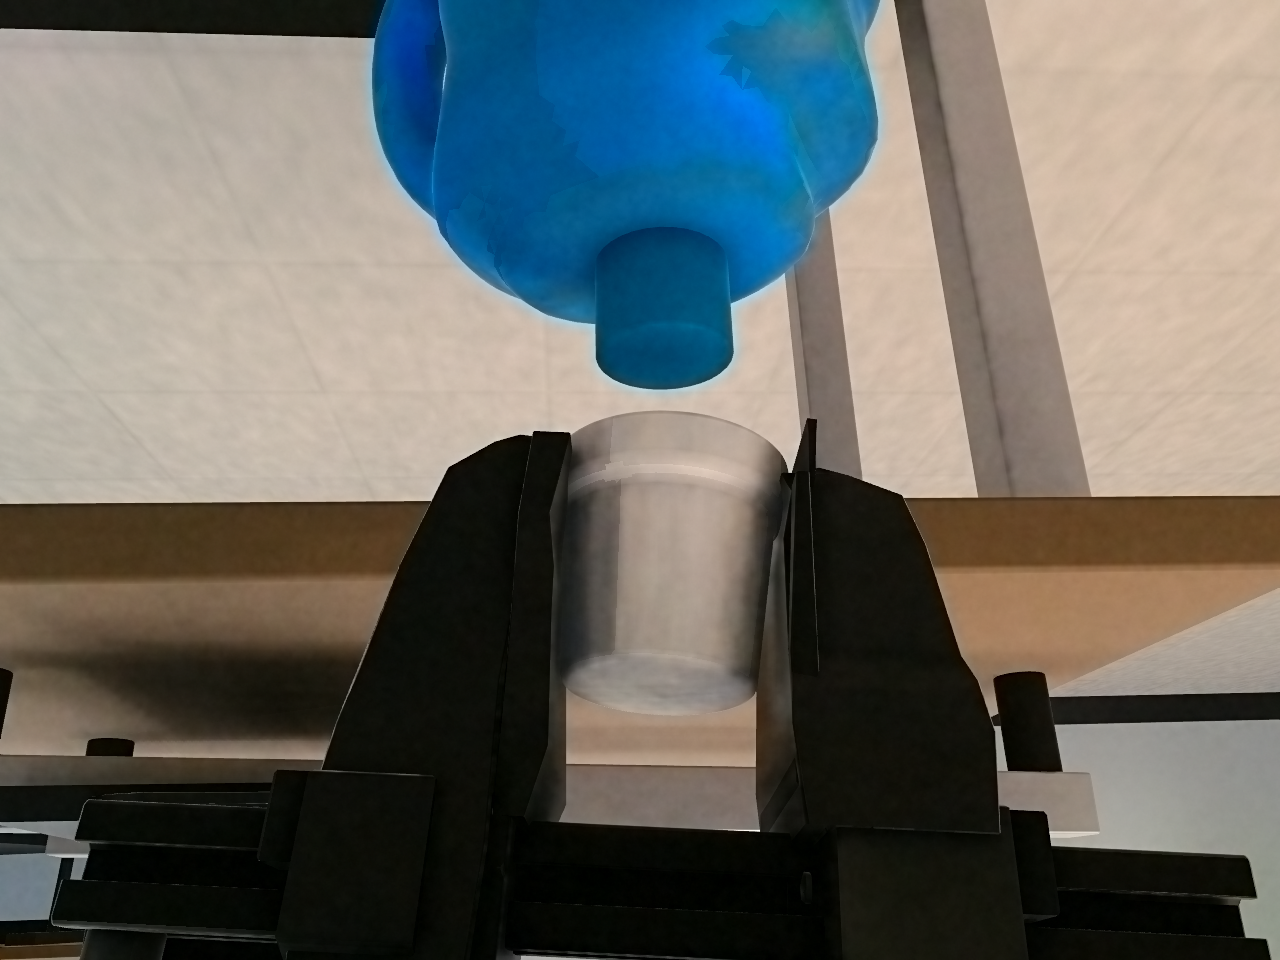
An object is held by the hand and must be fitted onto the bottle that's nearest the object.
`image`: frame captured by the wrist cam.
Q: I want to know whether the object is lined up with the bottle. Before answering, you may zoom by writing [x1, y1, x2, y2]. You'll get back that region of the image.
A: [340, 290, 890, 840]
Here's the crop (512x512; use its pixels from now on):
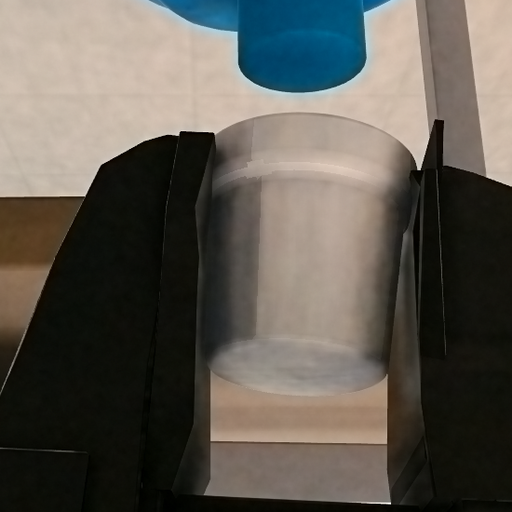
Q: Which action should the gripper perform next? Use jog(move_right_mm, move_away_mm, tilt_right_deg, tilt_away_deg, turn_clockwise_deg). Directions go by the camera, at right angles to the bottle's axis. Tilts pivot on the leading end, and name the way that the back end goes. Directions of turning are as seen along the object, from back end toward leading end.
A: jog(-0.1, -0.1, 5, 6, 0)
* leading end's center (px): (307,167)
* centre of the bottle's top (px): (302,65)
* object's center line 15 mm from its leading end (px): (300,290)
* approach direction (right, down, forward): [-0.03, -0.92, 0.38]
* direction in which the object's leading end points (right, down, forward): [0.07, -0.88, 0.47]
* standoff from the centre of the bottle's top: 13.3 mm
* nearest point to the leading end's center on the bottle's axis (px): (307,167)
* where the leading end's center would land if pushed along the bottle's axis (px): (303,65)
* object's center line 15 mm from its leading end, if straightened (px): (314,295)
